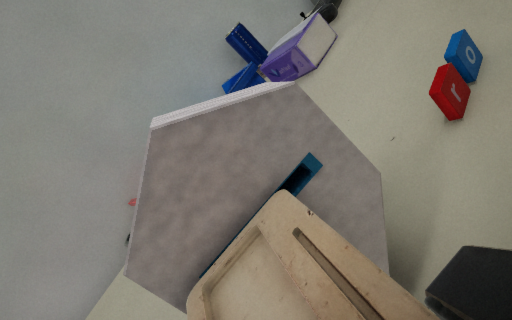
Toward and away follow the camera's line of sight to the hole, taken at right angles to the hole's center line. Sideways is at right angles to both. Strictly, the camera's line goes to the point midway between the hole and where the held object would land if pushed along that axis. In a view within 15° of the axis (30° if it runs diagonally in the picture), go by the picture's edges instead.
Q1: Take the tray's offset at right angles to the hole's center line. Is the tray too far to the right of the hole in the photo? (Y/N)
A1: N
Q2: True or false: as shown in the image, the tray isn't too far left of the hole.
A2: False
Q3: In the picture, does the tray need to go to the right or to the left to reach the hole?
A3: It needs to go to the right.
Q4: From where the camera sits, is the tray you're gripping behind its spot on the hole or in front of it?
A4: Behind
